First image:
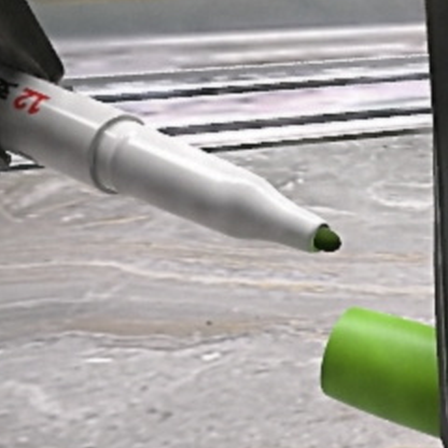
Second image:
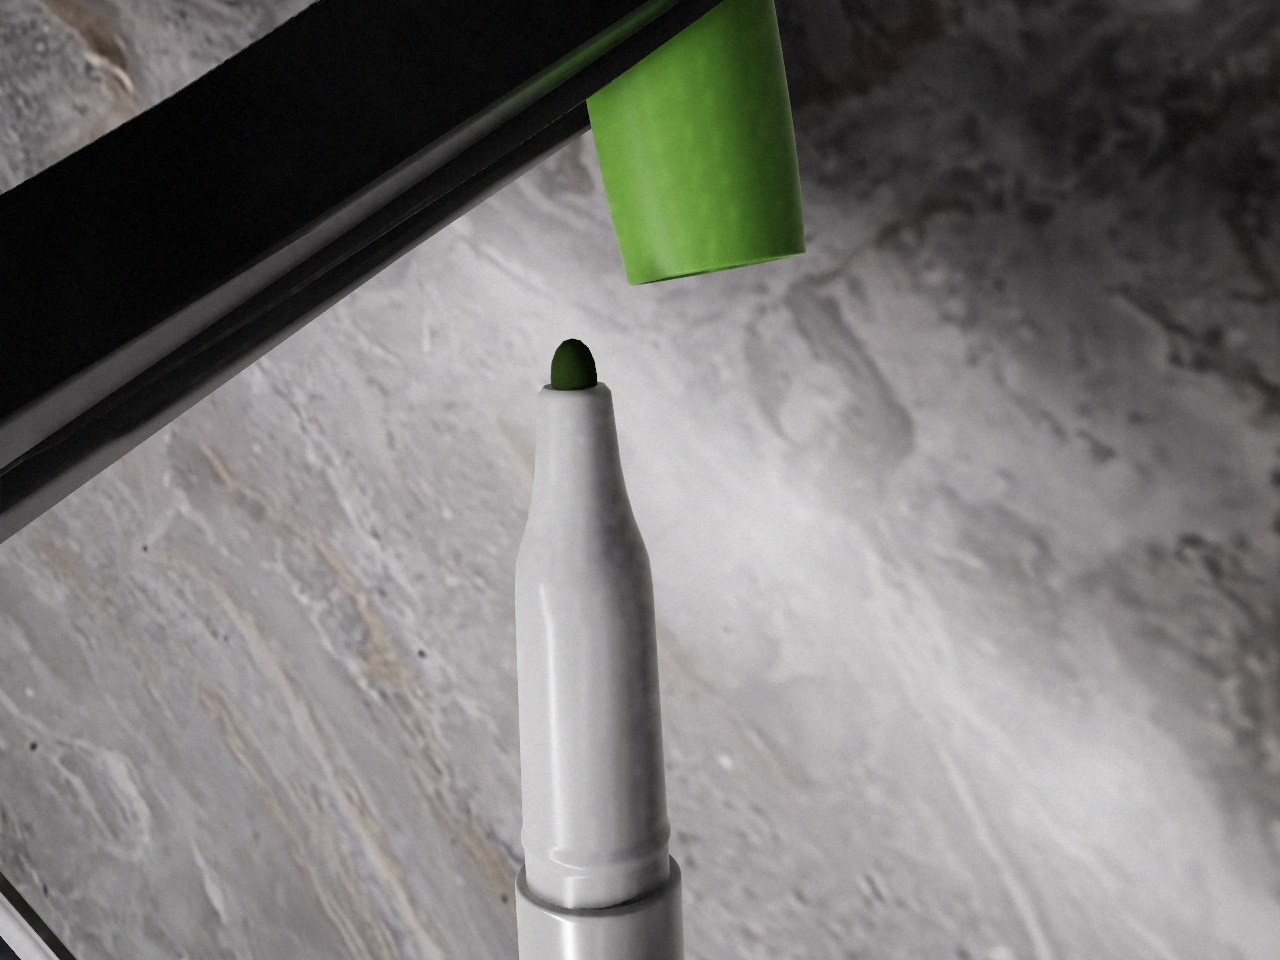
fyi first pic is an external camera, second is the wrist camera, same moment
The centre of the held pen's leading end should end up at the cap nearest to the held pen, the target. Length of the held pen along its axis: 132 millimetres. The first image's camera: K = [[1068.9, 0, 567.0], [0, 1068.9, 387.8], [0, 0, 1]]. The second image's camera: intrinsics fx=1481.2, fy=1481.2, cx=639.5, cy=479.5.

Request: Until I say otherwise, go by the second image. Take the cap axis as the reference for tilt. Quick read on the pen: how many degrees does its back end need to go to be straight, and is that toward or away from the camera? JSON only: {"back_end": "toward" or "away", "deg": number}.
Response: {"back_end": "toward", "deg": 7}
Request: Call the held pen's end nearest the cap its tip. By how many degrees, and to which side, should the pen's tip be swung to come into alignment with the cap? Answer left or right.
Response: 8 degrees, left
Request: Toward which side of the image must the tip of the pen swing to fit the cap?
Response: Left
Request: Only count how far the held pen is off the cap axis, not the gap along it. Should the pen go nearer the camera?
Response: No
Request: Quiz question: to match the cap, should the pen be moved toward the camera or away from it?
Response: Away from it
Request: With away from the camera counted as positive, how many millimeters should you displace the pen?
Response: 8.1 mm
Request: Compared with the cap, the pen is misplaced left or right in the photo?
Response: Left
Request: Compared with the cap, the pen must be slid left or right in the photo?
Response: Right
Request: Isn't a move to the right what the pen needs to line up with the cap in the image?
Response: Yes
